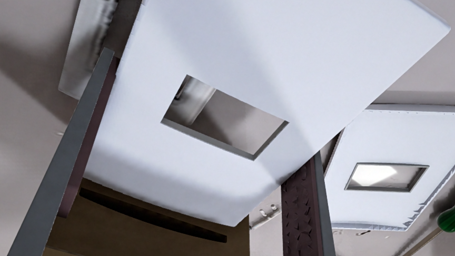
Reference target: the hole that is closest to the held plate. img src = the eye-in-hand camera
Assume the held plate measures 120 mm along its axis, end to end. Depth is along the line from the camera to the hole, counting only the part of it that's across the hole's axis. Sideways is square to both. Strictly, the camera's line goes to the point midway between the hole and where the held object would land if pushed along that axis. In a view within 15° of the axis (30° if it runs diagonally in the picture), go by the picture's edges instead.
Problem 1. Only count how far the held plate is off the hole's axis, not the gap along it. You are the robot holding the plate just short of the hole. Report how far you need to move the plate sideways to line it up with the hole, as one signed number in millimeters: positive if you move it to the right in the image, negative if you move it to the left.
+3.7 mm
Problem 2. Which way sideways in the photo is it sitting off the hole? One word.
left
